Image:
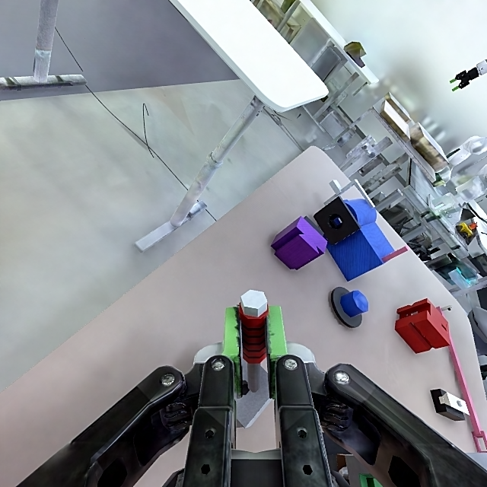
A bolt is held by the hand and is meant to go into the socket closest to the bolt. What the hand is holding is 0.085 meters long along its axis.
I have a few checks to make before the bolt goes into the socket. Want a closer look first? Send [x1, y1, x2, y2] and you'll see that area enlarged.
[200, 350, 300, 450]
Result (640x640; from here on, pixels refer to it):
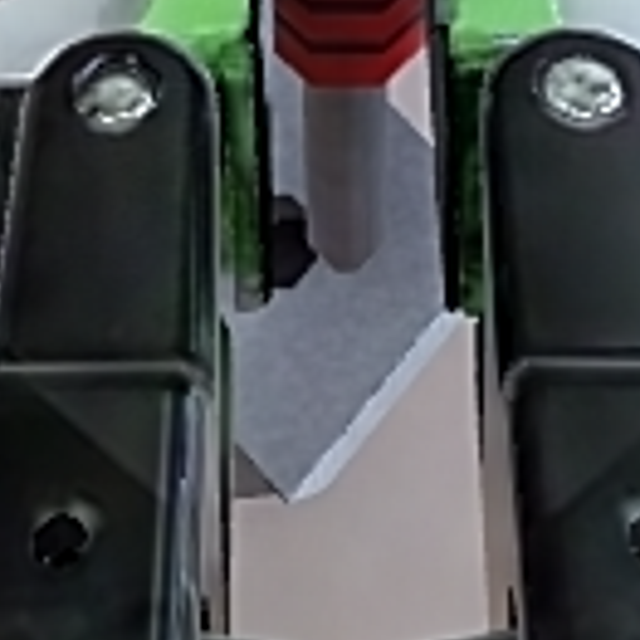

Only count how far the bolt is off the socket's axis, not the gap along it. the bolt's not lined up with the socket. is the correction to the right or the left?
to the left

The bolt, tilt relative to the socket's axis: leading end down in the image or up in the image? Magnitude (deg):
down, 24°

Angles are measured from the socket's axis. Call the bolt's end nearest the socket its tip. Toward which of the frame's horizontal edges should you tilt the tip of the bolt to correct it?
Toward the top edge

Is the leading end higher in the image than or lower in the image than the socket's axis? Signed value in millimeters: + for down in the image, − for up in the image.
1.6

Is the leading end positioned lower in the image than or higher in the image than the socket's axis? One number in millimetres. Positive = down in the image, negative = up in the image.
1.6

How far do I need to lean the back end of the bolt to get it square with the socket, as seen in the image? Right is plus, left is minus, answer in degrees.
-4°

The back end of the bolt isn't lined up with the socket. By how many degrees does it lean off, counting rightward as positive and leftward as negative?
+4°
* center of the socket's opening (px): [274, 241]
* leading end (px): [345, 251]
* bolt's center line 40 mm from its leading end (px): [345, 19]
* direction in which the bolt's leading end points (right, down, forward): [0.02, 0.82, 0.57]
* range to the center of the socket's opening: 22.3 cm
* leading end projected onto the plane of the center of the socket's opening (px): [350, 256]
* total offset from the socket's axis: 8.4 mm
